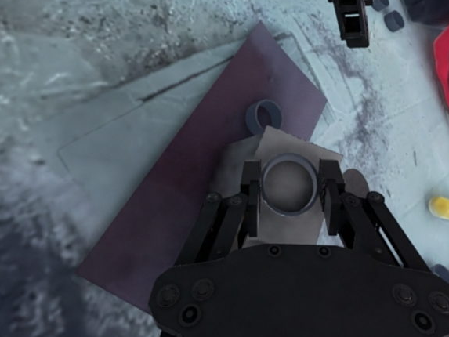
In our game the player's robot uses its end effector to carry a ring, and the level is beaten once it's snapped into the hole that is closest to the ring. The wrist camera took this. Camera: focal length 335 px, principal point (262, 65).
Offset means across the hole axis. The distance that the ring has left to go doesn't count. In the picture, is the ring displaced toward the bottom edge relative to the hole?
Yes
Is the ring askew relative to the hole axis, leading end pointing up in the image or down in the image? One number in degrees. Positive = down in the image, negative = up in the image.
0.0
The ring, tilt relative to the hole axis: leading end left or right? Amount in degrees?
0.2° right
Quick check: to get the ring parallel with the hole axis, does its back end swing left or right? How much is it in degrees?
0.2° right
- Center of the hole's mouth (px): (287, 182)
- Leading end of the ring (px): (288, 185)
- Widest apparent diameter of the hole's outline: 61 px
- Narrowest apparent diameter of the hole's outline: 57 px
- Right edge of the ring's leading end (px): (316, 185)
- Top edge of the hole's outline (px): (286, 152)
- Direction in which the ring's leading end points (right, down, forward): [0.03, 0.42, 0.91]
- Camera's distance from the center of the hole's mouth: 20.0 cm
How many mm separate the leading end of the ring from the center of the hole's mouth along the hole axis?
Can't tell exactly when looking along the axis: about 5 to 26 mm. A look from the side would help.
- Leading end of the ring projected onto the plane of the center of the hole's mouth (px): (287, 187)
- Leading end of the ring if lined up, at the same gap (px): (288, 180)
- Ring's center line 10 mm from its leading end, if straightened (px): (289, 184)
